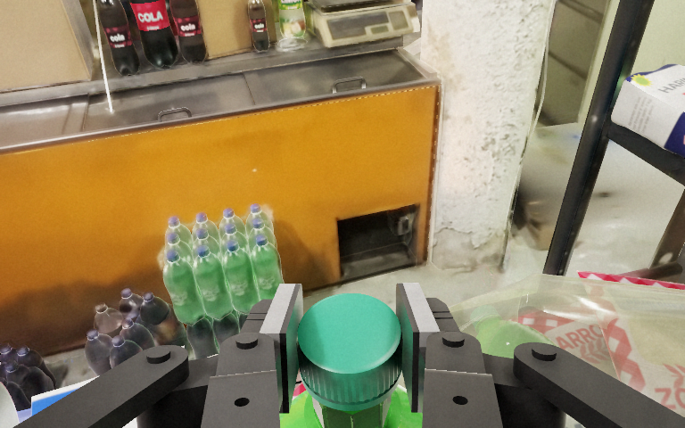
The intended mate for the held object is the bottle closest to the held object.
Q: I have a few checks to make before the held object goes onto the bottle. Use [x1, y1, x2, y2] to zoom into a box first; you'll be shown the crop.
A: [250, 248, 430, 428]
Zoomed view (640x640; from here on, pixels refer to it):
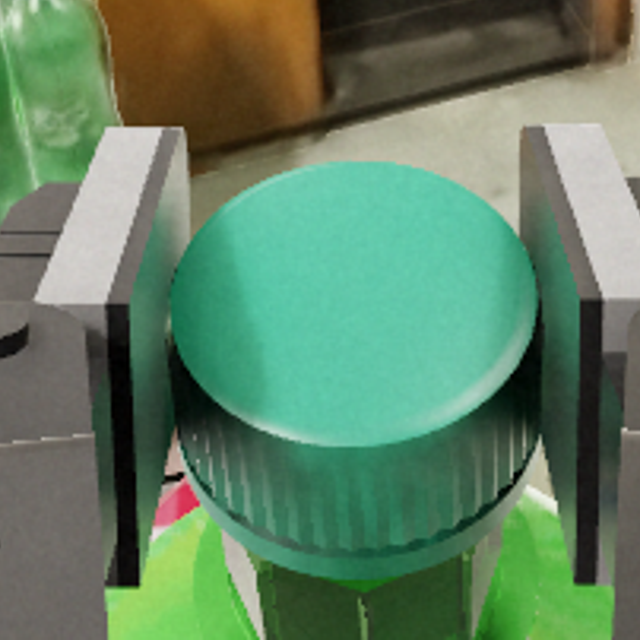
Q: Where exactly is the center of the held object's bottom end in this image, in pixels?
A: (359, 413)
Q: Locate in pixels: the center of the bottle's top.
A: (359, 473)
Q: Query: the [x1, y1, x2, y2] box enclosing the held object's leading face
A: [177, 274, 542, 579]
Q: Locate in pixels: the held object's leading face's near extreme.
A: (370, 580)
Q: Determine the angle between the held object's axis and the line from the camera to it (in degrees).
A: 37
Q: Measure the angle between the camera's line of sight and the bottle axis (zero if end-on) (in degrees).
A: 35
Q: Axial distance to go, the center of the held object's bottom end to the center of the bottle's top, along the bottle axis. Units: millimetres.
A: 10.6 mm
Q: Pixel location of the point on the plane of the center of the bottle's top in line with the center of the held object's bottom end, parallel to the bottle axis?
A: (364, 488)
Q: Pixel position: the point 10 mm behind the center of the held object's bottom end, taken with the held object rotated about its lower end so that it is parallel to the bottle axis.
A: (354, 337)
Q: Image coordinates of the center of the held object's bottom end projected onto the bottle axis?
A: (354, 399)
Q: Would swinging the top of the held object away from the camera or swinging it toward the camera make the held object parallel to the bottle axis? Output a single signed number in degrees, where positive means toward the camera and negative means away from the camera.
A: 0
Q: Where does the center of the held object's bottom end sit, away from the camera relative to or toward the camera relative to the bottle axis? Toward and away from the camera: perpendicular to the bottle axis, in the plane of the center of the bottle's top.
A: toward
